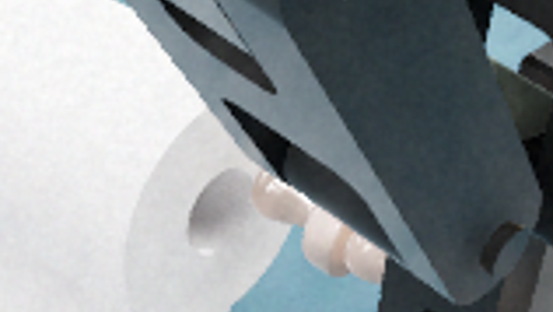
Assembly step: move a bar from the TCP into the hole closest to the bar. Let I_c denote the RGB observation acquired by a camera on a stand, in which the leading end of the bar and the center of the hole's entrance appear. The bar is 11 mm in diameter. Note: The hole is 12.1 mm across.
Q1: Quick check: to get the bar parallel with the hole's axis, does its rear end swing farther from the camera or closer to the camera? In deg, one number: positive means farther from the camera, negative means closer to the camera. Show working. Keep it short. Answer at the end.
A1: Leading end at [263, 181]
20 mm back along its center line: [382, 256]
If it were straight, that would be at [383, 249]
The difference has a component of 3.3 px farther from the camera
At about 3.91 px/mm, that's 3.3 / 3.91 = 0.8 mm
Its rear end leans asin(0.8 / 20) = 2° that way, so its leading end points closer to the camera
So: -2

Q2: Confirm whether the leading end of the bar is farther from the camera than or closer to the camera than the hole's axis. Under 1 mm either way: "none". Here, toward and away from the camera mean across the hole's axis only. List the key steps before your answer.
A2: Leading end at [263, 181], hole at [221, 211]
Gap along the axis ≈ 1.2 mm
Pushed straight in, it lands at [256, 177]
Its miss has a component of 13.6 px farther from the camera
Scale that way ≈ 4.4 px/mm
Offset = 13.6 / 4.4 = 3.1 mm
So: Farther

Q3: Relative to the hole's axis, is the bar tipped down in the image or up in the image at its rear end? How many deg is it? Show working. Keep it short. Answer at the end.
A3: Leading end at [263, 181]
20 mm back along its center line: [382, 256]
If it were straight, that would be at [383, 249]
The difference has a component of 6.7 px down in the image
At about 8.21 px/mm, that's 6.7 / 8.21 = 0.8 mm
Its rear end leans asin(0.8 / 20) = 2° that way, so its leading end points up in the image
So: Down, 2°
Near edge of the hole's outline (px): [196, 198]
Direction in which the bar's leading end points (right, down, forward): [-0.76, -0.50, 0.43]
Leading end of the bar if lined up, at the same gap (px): [228, 215]
